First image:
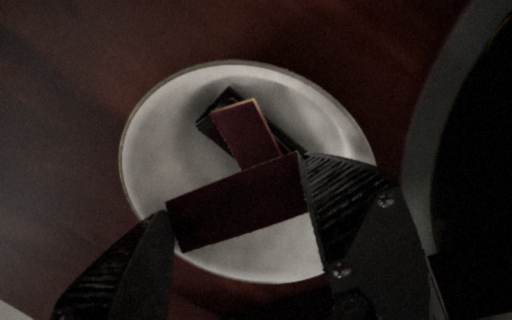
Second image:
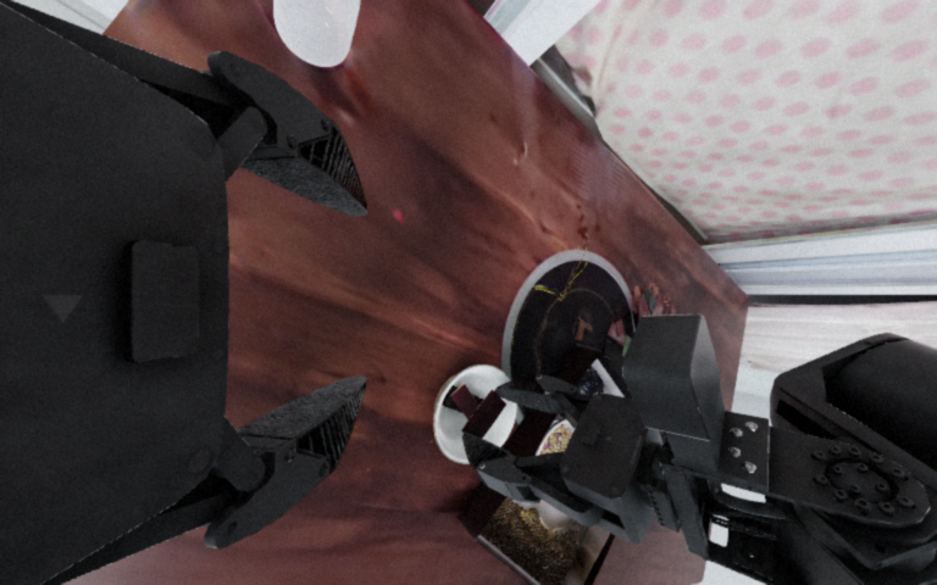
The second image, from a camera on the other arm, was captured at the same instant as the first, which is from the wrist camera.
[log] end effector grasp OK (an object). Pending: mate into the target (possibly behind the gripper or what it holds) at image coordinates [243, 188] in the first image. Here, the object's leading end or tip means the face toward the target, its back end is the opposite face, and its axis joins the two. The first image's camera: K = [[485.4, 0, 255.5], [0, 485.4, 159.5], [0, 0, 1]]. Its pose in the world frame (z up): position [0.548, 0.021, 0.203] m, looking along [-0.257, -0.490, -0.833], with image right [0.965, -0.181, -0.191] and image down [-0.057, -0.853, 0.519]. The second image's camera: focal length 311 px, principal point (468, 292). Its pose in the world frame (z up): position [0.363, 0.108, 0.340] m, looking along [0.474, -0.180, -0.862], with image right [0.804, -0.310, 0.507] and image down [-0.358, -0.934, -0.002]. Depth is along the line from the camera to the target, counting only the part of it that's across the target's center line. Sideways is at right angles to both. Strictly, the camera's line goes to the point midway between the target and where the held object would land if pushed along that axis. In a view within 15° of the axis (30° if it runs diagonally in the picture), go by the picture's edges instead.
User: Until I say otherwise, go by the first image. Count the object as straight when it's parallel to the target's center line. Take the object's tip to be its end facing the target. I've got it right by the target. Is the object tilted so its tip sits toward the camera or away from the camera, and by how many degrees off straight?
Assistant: Tip away from the camera, 26.2°
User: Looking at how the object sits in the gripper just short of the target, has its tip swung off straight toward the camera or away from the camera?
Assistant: Its tip has swung 26.2° away from the camera.
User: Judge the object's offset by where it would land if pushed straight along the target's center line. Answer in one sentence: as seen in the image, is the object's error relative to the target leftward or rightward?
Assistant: Its error is rightward.
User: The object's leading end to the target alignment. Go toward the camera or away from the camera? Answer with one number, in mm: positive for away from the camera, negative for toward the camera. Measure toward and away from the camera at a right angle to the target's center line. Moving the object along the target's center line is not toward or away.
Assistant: -0.1
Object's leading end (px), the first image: (239, 204)
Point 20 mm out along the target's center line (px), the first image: (232, 217)
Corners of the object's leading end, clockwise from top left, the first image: (164, 200), (298, 150), (319, 208), (184, 254)
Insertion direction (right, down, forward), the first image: [0.19, -0.52, 0.83]
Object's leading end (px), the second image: (484, 416)
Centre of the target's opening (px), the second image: (478, 413)
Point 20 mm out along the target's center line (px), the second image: (488, 419)
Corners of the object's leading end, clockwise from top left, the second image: (491, 389), (506, 404), (476, 447), (459, 430)
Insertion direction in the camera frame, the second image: [-0.51, 0.00, 0.86]
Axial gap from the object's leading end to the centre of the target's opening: 10.5 mm
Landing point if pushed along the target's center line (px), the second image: (479, 413)
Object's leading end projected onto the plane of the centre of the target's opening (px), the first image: (245, 189)
